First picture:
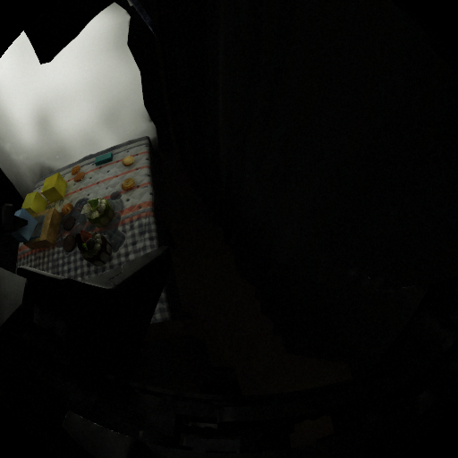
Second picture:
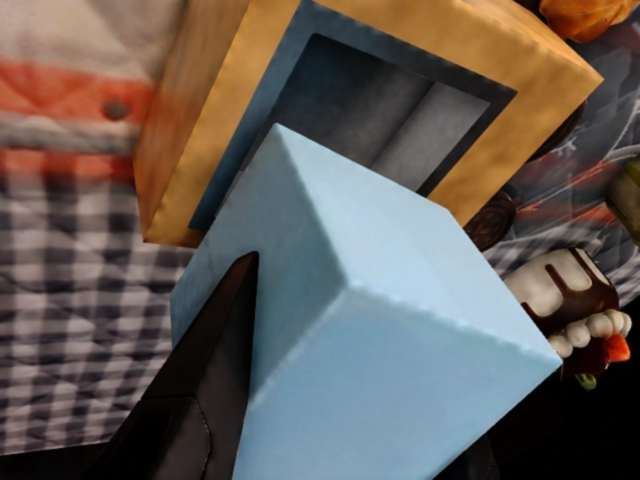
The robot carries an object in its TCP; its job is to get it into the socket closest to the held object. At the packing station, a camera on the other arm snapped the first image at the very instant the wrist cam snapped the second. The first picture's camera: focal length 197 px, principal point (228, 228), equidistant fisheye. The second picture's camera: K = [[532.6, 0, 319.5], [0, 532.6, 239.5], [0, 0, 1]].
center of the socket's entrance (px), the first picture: (35, 227)
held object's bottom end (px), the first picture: (28, 232)
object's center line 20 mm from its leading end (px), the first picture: (24, 228)
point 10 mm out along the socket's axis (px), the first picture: (33, 225)
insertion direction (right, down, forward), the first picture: [-0.04, 0.46, 0.89]
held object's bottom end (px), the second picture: (310, 250)
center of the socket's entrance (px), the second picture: (351, 160)
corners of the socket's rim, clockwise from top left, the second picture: (313, 30), (490, 103), (375, 242), (212, 217)
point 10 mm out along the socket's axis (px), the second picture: (363, 183)
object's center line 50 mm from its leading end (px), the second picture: (362, 387)
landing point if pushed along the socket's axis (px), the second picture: (296, 213)
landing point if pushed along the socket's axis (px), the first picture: (32, 235)

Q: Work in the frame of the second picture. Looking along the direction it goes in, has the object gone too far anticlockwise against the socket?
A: No

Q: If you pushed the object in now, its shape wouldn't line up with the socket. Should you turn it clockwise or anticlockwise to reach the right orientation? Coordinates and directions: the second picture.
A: Turn it anticlockwise.

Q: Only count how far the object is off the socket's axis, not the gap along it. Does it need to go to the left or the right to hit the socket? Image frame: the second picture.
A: right

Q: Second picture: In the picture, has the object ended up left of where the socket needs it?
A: Yes

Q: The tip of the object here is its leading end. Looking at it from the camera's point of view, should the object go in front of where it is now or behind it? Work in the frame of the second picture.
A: front

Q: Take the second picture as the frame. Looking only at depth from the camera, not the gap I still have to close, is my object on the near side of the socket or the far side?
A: It's on the far side.

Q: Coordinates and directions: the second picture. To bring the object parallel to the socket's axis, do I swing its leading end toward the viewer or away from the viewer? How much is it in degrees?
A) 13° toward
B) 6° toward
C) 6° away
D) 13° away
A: A

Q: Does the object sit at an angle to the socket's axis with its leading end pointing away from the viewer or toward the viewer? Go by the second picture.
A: away

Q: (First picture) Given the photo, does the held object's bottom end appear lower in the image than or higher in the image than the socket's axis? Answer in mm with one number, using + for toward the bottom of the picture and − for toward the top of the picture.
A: 24.1

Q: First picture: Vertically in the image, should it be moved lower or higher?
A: Higher
